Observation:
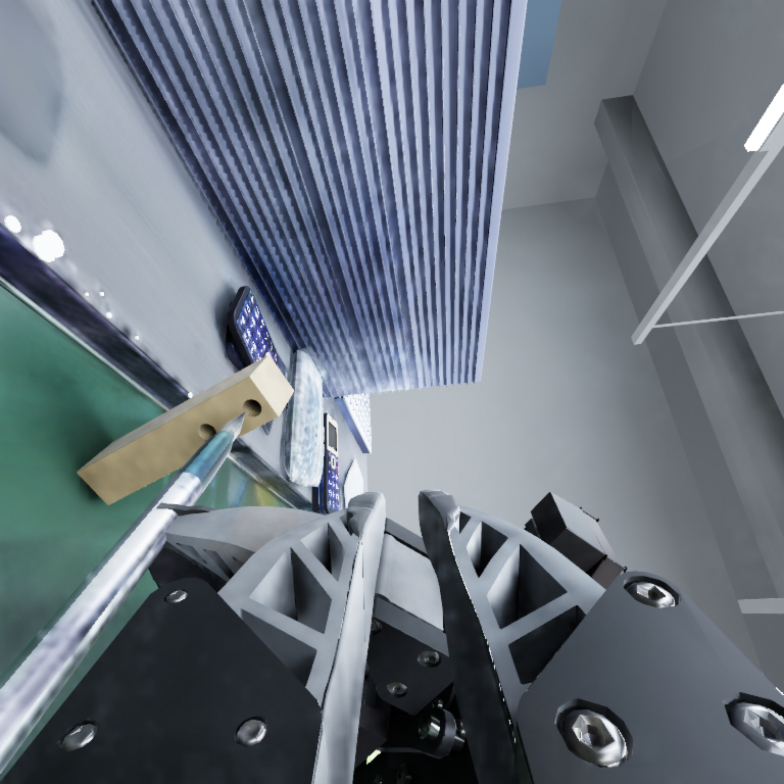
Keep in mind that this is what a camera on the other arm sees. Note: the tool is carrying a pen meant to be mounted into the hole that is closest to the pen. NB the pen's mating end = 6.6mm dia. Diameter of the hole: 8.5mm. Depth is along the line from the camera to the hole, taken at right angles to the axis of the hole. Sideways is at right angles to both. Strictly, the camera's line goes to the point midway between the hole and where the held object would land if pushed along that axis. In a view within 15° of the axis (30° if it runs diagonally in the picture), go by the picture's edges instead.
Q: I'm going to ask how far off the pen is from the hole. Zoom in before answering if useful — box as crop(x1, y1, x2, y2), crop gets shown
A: crop(200, 360, 310, 470)
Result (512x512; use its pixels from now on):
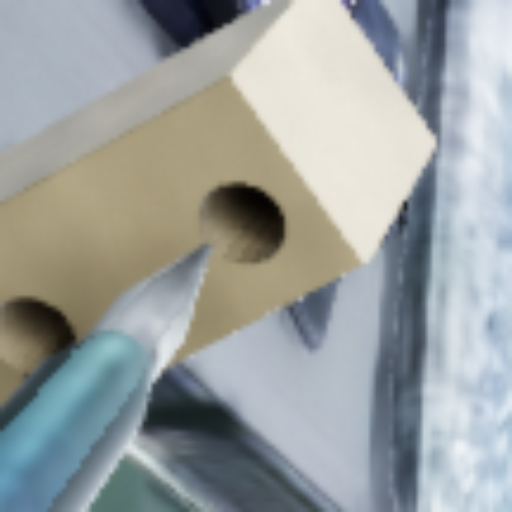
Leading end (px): x=206, y=247
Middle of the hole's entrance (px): x=241, y=224
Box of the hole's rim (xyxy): [197, 183, 286, 263]
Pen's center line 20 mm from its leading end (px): x=125, y=350
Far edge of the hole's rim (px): x=218, y=255
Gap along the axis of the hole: 2.0 mm
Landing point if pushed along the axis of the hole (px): x=213, y=238
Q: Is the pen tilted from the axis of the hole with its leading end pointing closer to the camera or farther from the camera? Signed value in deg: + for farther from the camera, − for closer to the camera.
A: -1
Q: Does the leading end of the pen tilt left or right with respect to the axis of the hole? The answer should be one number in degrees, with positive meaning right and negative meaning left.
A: 1
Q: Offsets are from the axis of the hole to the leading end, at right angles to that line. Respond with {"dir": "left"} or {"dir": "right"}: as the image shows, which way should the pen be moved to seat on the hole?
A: {"dir": "right"}
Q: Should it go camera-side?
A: Yes.
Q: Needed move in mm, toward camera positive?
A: 3.0 mm
